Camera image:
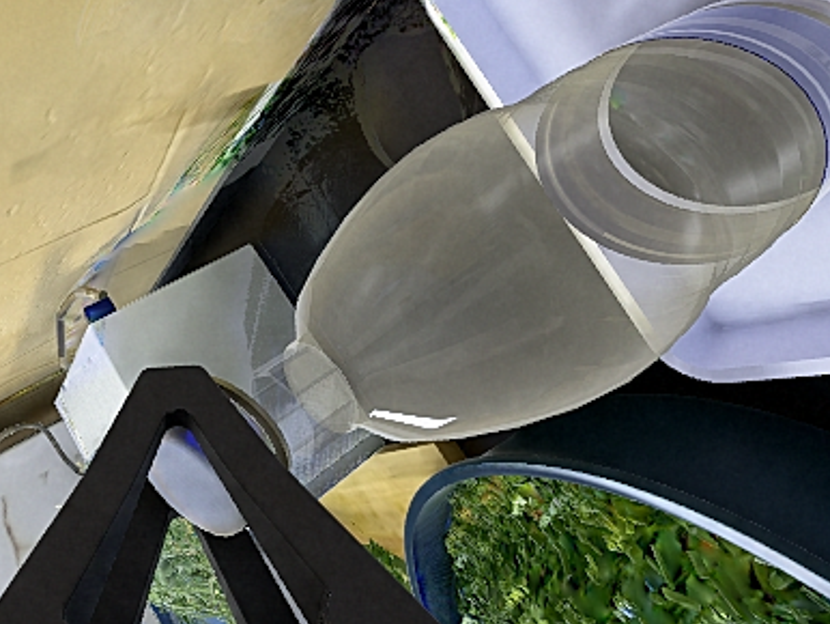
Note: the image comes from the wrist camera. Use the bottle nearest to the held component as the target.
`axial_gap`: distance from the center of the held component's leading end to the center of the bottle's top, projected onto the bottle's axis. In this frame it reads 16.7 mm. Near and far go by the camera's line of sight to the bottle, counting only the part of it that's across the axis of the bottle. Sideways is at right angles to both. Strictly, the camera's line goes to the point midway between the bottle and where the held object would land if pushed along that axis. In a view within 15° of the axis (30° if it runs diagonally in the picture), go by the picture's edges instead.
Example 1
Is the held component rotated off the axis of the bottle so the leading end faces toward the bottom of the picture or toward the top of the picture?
up
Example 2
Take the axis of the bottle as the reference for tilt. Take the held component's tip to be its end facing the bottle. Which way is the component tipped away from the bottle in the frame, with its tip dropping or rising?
rising
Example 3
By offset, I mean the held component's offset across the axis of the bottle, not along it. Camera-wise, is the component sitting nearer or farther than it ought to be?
nearer
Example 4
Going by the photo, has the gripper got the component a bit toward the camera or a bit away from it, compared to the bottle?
A bit toward the camera, 7 mm.
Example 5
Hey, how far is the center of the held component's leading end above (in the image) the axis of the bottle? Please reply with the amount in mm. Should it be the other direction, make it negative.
3
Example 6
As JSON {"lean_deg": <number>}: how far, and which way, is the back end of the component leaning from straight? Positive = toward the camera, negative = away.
{"lean_deg": 9.1}
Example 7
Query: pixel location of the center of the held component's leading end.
(230, 430)
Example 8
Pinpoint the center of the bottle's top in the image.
(279, 414)
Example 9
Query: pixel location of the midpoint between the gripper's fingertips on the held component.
(173, 415)
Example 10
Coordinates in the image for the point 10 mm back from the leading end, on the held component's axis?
(206, 459)
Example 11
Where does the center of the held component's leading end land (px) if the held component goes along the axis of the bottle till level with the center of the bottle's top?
(281, 396)
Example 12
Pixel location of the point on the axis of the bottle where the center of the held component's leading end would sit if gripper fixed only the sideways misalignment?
(229, 448)
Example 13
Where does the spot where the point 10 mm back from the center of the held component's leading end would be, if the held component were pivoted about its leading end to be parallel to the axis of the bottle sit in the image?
(197, 452)
